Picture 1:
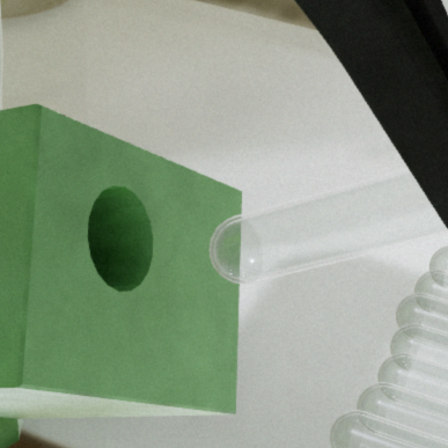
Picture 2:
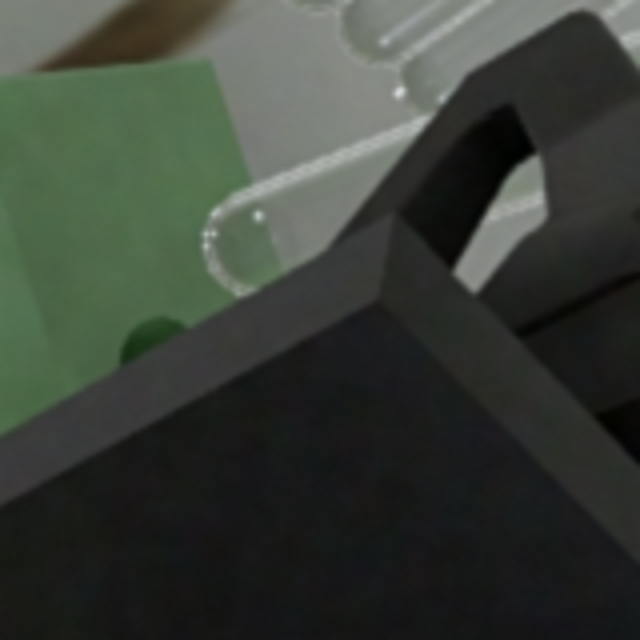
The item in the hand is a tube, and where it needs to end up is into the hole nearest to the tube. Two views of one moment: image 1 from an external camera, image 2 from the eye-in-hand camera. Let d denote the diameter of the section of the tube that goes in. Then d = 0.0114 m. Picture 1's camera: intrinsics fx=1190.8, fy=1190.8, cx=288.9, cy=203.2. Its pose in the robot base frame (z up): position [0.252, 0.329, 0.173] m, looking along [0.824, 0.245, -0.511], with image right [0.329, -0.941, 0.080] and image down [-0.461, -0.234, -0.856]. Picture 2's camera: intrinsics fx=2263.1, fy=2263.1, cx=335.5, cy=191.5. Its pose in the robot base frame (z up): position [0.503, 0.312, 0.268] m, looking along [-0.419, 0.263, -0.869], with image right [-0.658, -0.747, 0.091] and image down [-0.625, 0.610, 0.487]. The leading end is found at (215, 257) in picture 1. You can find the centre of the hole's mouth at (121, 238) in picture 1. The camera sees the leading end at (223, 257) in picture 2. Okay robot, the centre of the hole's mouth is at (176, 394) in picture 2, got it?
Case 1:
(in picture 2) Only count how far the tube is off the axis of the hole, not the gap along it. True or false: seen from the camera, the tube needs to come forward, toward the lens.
True
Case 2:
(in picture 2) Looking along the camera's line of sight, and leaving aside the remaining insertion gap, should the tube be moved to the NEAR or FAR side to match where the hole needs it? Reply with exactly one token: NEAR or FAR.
NEAR
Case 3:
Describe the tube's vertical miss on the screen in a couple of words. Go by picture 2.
Too far up
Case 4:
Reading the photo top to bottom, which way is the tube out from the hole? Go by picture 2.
Toward the top
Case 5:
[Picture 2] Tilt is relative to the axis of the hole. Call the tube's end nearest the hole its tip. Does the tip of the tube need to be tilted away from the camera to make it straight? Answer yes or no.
no
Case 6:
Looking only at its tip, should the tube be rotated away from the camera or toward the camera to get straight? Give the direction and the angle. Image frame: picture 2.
Toward the camera, 8°
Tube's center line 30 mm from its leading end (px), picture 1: (374, 215)
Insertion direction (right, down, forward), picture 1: [-0.87, 0.10, 0.48]
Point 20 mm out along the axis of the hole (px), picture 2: (318, 340)
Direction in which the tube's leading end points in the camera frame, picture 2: [-0.69, 0.27, 0.67]
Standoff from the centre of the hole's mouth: 10 mm
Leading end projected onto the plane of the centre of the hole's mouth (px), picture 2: (151, 287)
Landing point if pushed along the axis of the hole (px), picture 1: (163, 261)
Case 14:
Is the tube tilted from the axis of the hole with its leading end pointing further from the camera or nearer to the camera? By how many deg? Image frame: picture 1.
0 deg
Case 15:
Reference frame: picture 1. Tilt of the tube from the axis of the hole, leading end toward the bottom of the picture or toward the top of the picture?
Down
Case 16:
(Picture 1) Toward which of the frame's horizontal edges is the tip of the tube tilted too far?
Toward the bottom edge
